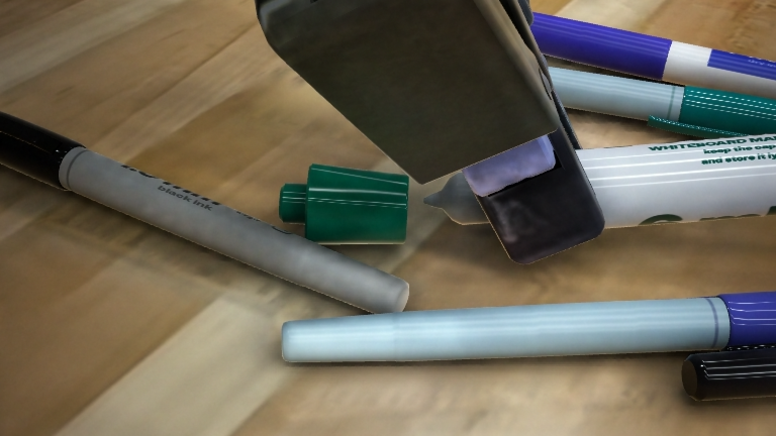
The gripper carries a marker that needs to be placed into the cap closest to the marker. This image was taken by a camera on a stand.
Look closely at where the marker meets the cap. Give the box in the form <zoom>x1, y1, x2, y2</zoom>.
<zoom>370, 150, 510, 290</zoom>
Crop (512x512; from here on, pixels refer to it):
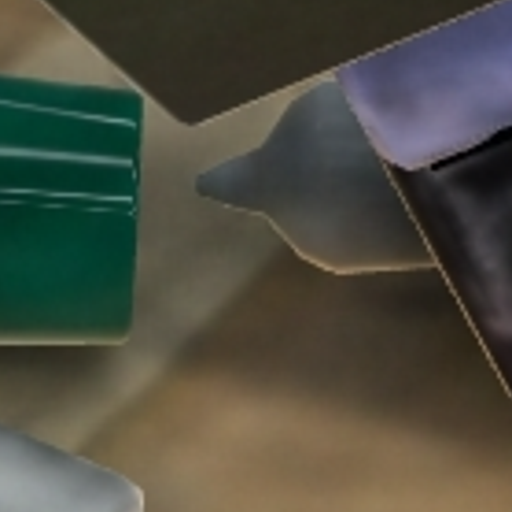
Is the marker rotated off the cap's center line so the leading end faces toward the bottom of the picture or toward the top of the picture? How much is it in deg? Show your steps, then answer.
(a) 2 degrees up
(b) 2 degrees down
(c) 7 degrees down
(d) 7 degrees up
Leading end at (196, 186)
10 mm back along its center line: (359, 173)
If it were straight, that would be at (359, 193)
The difference has a component of 20.4 px toward the top of the picture
At about 16.44 px/mm, that's 20.4 / 16.44 = 1.2 mm
Its rear end leans asin(1.2 / 10) = 7° that way, so its leading end points toward the bottom of the picture
Answer: c
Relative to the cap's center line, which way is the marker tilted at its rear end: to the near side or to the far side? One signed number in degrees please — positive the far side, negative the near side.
-4
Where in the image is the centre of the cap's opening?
(134, 217)
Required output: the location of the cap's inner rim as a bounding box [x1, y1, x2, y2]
[129, 102, 140, 331]
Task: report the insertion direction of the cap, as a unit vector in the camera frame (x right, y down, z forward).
[-1.00, -0.05, 0.00]
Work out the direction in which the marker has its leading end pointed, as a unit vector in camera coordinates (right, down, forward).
[-0.99, 0.08, 0.08]
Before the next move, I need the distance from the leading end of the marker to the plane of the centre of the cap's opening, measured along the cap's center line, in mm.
3.7 mm
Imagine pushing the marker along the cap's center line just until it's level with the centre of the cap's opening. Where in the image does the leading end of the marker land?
(136, 183)
